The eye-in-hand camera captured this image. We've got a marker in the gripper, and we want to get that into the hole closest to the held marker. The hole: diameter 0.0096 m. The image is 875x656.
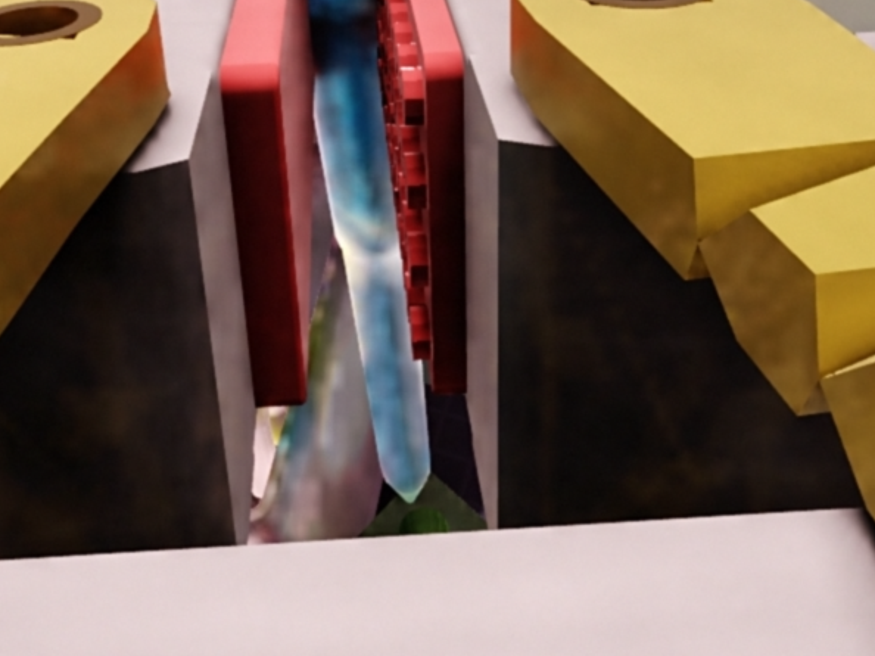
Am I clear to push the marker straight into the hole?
No. Move the marker 1.7 mm right and 4.2 mm towards the camera. Then slide it straight in.
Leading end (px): (410, 498)
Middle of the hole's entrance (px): (424, 532)
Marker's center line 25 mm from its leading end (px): (402, 441)
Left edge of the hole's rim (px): (398, 536)
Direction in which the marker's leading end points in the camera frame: [0.08, 0.65, 0.76]
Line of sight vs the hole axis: 19°
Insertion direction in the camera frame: [0.09, 0.63, 0.77]
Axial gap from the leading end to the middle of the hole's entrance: 7.1 mm
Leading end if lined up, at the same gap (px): (422, 519)
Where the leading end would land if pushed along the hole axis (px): (412, 512)
